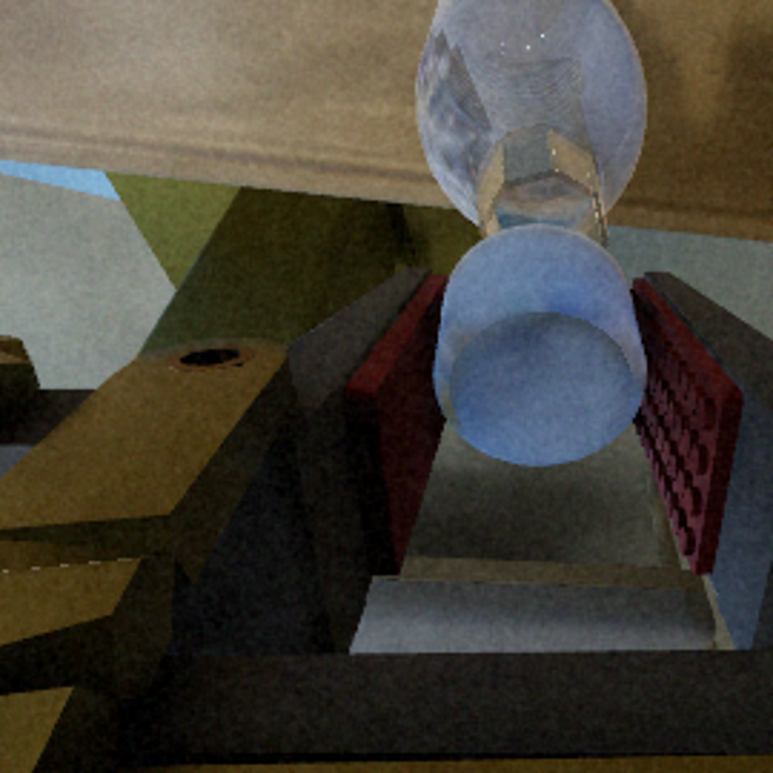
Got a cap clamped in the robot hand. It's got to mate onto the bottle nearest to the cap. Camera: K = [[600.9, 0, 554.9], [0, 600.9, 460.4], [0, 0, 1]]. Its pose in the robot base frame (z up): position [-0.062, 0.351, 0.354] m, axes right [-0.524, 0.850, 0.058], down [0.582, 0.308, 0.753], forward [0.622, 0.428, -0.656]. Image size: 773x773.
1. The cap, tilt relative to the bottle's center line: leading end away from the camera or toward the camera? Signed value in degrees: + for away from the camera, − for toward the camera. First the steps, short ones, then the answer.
If it were straight, the cap would be seen about 35° from end-on
It's seen about 29° from end-on
Its tail end leans 35 - 29 = 6° toward the camera, so its leading end points away from the camera
So: 6
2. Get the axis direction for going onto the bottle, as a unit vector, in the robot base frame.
[0.00, 0.00, -1.00]
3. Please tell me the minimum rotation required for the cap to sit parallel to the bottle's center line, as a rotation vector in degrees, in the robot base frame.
[-4, 5, 0]
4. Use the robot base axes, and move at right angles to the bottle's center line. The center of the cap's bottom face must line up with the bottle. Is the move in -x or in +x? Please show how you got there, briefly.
Move right ≈ 2.5 mm, along [-0.57, 0.82, 0.00]
Move away from the camera ≈ 0.3 mm, along [0.82, 0.57, 0.00]
x: 2.5 × -0.57 + 0.3 × 0.82 = -1.2 mm
So: -x
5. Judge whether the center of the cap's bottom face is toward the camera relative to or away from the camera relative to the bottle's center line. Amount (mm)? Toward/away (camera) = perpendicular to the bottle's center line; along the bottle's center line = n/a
Toward, 0.3 mm
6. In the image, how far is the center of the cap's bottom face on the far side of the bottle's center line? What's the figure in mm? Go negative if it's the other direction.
-0.3
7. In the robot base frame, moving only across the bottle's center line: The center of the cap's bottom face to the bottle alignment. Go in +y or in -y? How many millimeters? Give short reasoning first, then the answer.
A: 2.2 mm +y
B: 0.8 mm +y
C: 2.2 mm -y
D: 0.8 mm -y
Move right ≈ 2.5 mm, along [-0.57, 0.82, 0.00]
Move away from the camera ≈ 0.3 mm, along [0.82, 0.57, 0.00]
y: 2.5 × 0.82 + 0.3 × 0.57 = 2.2 mm
So: A
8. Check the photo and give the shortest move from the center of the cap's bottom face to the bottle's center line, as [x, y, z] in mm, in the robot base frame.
[-1.2, 2.3, 0.0]
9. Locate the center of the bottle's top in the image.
(545, 236)
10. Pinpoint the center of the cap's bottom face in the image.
(537, 314)
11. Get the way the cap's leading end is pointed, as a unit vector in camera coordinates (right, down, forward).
[-0.04, -0.68, 0.73]
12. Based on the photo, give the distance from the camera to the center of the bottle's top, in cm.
12.9 cm
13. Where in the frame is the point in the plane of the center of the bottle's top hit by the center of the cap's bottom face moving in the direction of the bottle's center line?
(532, 235)
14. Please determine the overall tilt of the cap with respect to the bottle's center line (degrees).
6°
